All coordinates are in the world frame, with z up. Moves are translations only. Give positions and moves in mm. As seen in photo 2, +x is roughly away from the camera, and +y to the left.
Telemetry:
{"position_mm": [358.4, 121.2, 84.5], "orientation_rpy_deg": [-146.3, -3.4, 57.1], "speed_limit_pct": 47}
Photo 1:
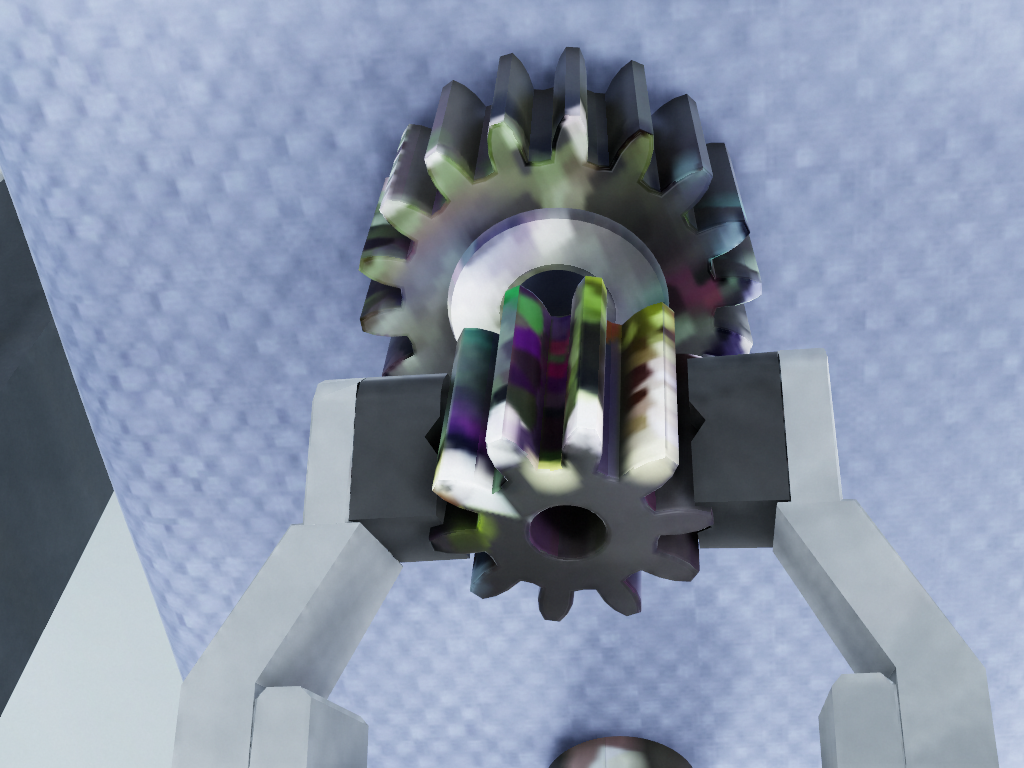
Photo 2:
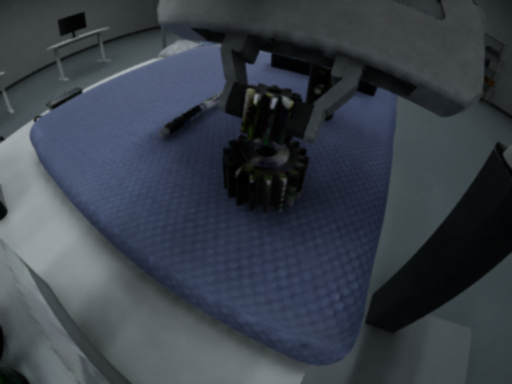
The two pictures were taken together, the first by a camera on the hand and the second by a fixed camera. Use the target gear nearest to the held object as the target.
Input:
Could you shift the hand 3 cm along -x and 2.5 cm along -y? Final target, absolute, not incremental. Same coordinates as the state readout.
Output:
[328.4, 96.2, 84.5]
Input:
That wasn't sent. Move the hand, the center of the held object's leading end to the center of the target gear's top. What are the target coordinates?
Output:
[354.4, 121.4, 75.8]
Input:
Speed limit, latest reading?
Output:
47%
